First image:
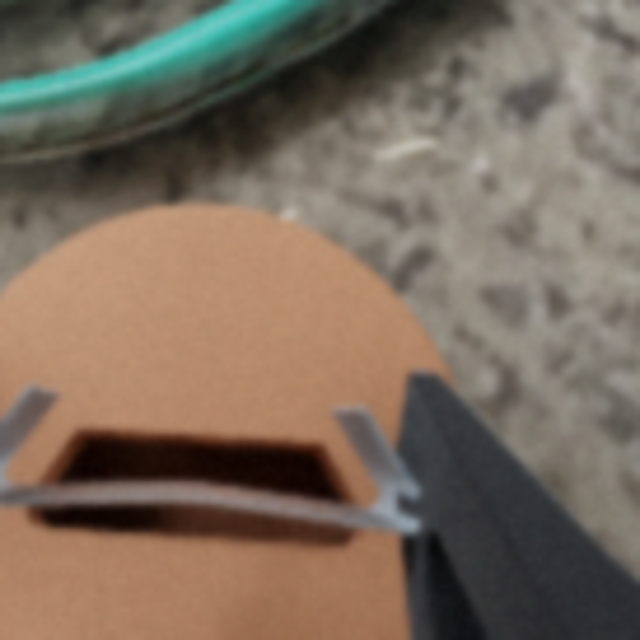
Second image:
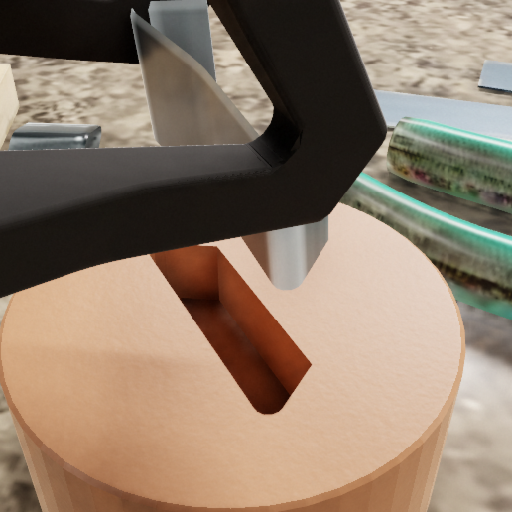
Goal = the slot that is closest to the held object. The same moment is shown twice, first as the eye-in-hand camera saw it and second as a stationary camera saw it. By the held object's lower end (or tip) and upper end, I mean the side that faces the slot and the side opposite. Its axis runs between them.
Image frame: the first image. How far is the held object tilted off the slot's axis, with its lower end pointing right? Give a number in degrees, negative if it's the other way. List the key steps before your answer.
Lower end at [193, 450]
20 mm back along its center line: [193, 455]
If it were straight, that would be at [189, 434]
The difference has a component of 4.5 px right
At about 9.64 px/mm, that's 4.5 / 9.64 = 0.5 mm
Its upper end leans asin(0.5 / 20) = 1° that way, so its lower end points left
Final answer: -1
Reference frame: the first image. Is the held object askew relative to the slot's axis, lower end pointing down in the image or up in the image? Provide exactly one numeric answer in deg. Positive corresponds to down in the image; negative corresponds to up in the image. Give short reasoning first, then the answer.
Lower end at [193, 450]
20 mm back along its center line: [193, 455]
If it were straight, that would be at [189, 434]
The difference has a component of 20.7 px down in the image
At about 10.72 px/mm, that's 20.7 / 10.72 = 1.9 mm
Its upper end leans asin(1.9 / 20) = 5° that way, so its lower end points up in the image
Final answer: -5
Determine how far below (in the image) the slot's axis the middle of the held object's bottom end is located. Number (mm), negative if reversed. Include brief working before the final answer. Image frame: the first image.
Lower end at [193, 450], slot at [197, 485]
Gap along the axis ≈ 24.9 mm
Pushed straight in, it lands at [196, 464]
Its miss has a component of 20.7 px up in the image
Scale that way ≈ 7.87 px/mm
Offset = 20.7 / 7.87 = 2.6 mm
Final answer: -2.6
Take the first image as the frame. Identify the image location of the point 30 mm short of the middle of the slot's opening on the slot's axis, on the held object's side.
[192, 472]
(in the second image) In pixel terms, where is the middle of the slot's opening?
[228, 311]
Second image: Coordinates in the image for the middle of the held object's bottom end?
[239, 191]
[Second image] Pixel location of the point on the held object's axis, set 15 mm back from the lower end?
[230, 109]
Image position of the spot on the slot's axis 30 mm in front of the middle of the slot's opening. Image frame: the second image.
[224, 168]
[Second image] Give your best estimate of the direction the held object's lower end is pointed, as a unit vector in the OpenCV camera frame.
[0.11, 0.70, 0.70]
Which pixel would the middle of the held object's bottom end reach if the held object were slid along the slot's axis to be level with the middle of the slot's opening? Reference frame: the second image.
[241, 306]
